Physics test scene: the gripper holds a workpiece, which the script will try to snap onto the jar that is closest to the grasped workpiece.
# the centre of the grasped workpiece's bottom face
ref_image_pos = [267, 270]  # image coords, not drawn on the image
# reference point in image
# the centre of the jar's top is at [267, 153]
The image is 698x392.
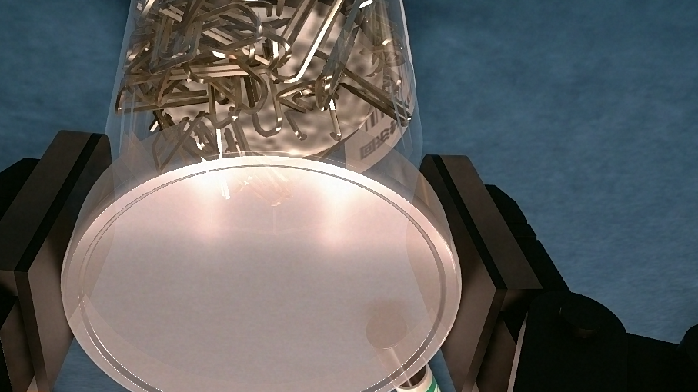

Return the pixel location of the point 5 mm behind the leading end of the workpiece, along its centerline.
[266, 293]
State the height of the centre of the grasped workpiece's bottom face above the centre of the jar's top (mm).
23.7 mm
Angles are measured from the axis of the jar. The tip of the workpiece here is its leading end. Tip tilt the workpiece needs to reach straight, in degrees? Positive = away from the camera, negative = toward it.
-15°
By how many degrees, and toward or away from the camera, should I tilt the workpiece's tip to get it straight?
15 degrees, toward the camera.
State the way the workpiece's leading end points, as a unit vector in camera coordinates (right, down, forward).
[-0.07, -0.64, 0.77]
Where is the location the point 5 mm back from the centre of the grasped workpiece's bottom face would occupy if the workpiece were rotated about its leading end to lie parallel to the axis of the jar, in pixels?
[266, 298]
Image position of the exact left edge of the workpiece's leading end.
[76, 268]
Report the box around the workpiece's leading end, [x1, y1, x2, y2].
[73, 109, 450, 383]
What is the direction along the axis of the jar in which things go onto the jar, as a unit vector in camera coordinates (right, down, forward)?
[-0.05, -0.82, 0.58]
